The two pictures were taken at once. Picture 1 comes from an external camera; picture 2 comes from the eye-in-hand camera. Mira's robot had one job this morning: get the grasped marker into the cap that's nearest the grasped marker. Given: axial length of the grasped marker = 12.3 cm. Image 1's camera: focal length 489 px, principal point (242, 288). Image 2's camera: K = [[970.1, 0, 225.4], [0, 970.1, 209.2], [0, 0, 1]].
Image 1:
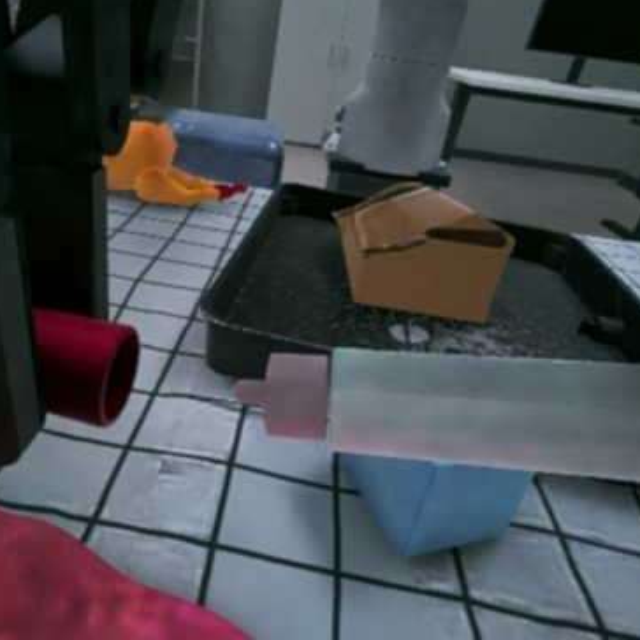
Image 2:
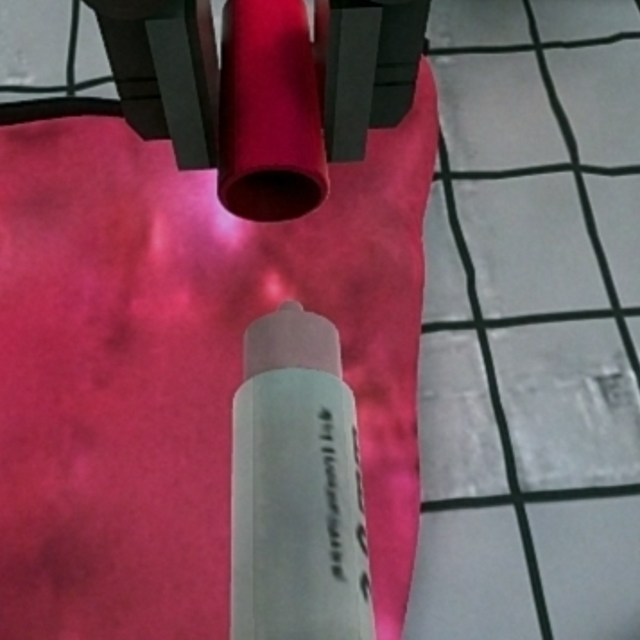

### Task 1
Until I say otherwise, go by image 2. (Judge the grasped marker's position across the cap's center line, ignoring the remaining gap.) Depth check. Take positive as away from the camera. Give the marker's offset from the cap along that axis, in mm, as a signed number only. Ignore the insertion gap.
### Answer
-0.9

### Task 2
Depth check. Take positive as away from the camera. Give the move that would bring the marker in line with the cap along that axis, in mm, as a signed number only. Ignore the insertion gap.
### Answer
+0.9

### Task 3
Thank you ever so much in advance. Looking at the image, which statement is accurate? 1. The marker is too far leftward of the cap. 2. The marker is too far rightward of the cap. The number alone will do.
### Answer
2

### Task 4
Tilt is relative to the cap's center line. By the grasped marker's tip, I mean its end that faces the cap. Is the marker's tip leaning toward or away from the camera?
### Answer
It's leaning away from the camera.

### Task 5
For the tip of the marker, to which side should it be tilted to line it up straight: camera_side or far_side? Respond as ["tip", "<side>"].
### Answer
["tip", "camera_side"]
